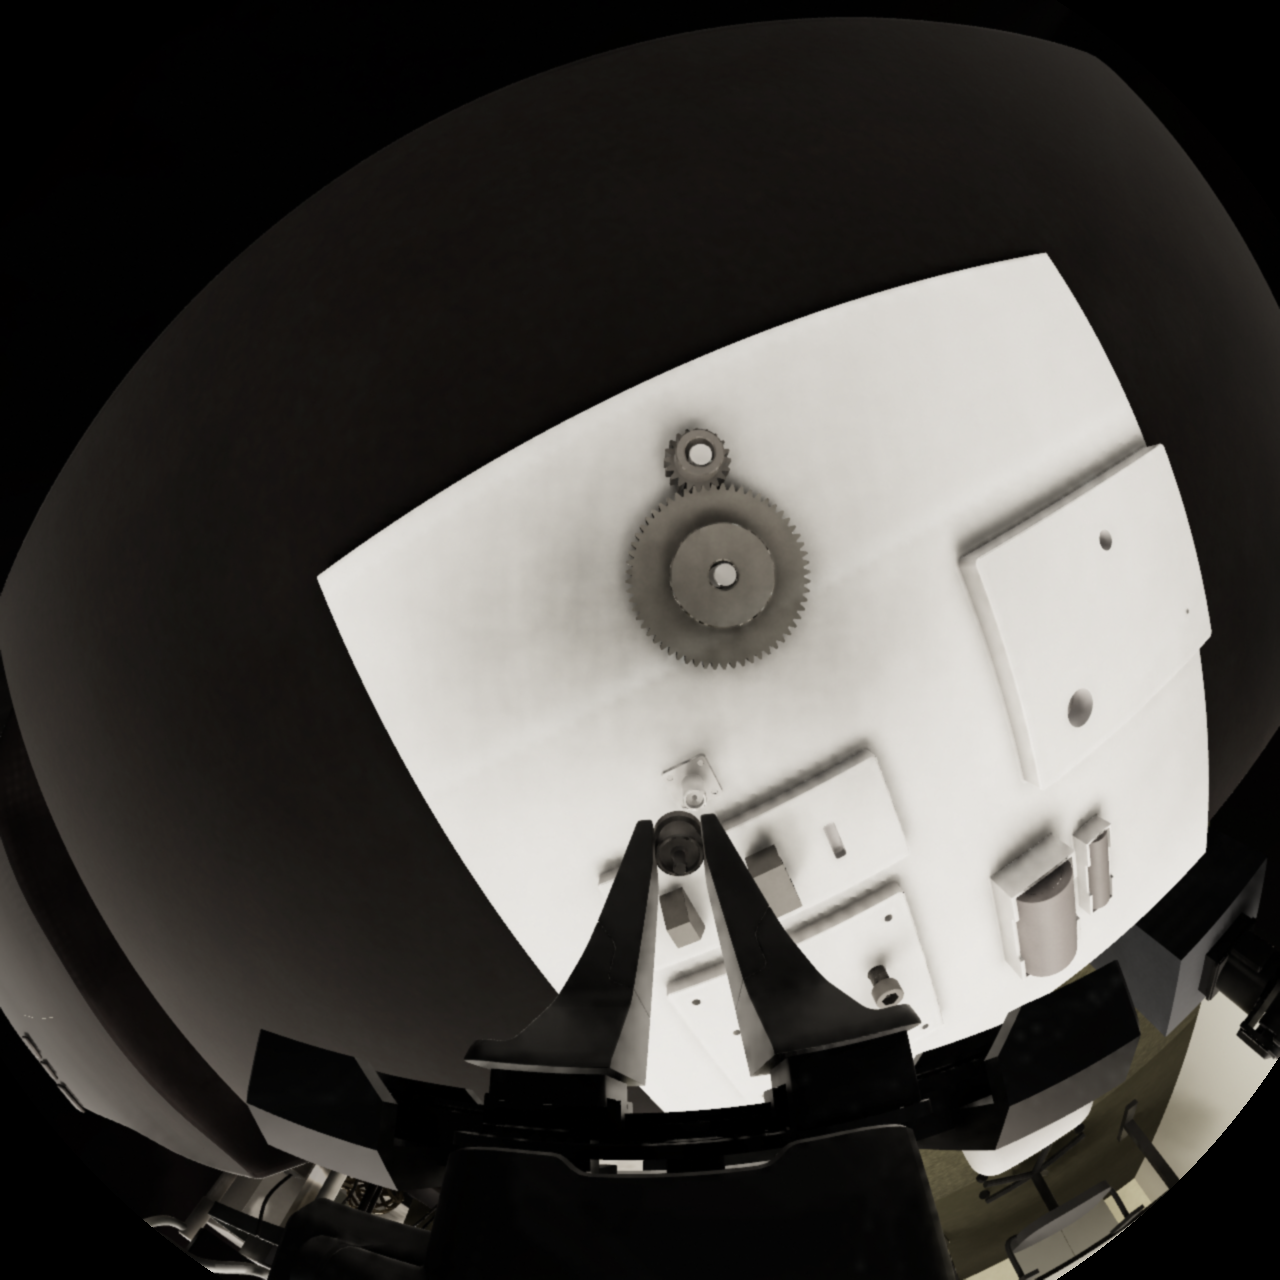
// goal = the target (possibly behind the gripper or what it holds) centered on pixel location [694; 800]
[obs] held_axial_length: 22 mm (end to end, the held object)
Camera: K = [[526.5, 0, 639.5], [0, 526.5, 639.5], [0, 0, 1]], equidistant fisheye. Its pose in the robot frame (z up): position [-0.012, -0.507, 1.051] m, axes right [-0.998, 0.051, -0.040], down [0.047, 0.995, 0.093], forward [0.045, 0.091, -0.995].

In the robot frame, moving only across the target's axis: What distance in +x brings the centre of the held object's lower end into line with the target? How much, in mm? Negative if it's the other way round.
-6.4

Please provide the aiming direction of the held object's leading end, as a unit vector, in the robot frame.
[0.00, -0.01, -1.00]

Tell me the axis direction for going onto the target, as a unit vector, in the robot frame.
[0.00, 0.00, -1.00]

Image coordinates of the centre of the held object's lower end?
(678, 832)

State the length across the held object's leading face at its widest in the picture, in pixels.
50 px

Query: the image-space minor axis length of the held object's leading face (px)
43 px

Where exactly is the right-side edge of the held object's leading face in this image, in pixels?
(702, 829)

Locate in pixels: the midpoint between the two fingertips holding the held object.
(672, 826)

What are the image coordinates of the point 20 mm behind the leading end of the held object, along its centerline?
(680, 865)

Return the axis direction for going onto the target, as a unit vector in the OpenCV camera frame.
[0.04, -0.09, 0.99]

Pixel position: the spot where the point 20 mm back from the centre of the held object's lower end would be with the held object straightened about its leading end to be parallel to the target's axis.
(680, 864)

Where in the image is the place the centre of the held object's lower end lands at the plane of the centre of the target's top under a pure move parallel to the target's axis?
(676, 800)
